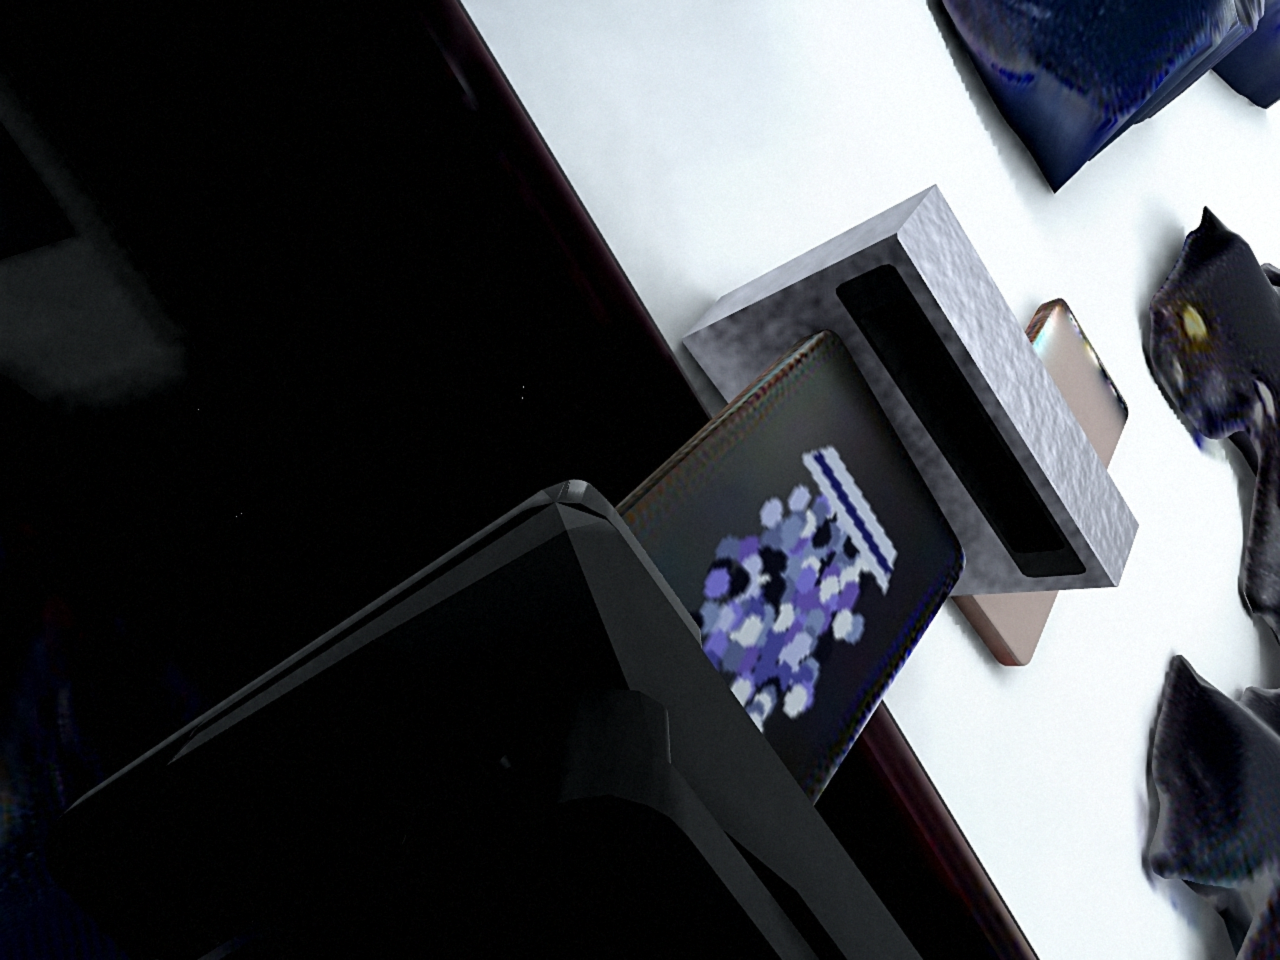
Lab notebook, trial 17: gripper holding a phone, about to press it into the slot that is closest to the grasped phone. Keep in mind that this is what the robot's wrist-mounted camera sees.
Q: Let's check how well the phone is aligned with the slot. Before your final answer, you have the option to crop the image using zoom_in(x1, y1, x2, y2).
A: zoom_in(590, 90, 1280, 780)
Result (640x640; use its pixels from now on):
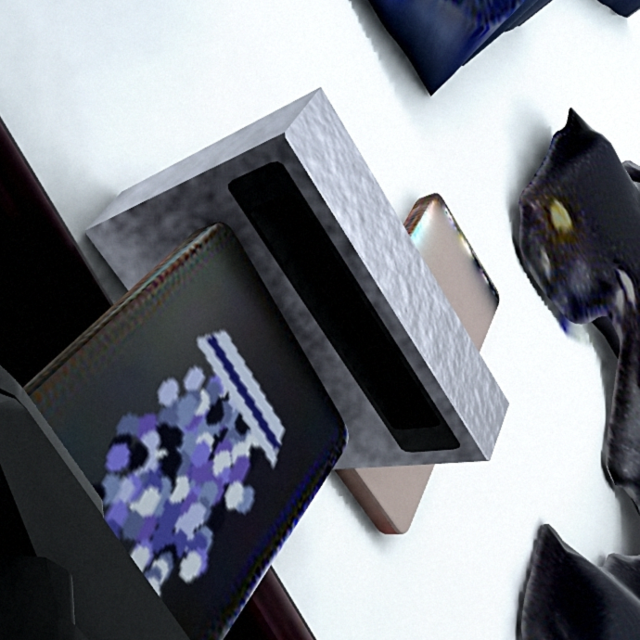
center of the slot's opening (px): (347, 320)
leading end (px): (280, 332)
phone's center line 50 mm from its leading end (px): (190, 439)
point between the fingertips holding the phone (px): (54, 602)
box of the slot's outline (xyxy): [247, 190, 442, 430]
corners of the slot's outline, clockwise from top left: (247, 209), (293, 190), (442, 425), (394, 430)
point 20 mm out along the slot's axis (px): (321, 367)
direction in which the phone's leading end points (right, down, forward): [0.62, -0.56, 0.56]
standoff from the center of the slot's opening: 6.9 mm
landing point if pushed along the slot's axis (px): (289, 317)
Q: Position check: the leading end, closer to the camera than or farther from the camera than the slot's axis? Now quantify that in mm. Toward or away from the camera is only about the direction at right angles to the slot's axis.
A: farther, 9.2 mm
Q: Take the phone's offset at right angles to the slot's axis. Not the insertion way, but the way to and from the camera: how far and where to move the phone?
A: 9.2 mm closer to the camera
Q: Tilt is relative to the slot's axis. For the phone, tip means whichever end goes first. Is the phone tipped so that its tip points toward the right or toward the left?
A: Its tip points toward the right.
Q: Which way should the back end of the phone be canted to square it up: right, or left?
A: It should be canted right.
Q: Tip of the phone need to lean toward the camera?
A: Yes
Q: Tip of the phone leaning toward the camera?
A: No
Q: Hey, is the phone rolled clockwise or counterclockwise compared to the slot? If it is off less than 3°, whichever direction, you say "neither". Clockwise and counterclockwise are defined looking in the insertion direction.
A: neither
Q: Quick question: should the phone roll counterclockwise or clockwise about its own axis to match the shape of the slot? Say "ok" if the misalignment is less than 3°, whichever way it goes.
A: ok
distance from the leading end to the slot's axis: 16.8 mm
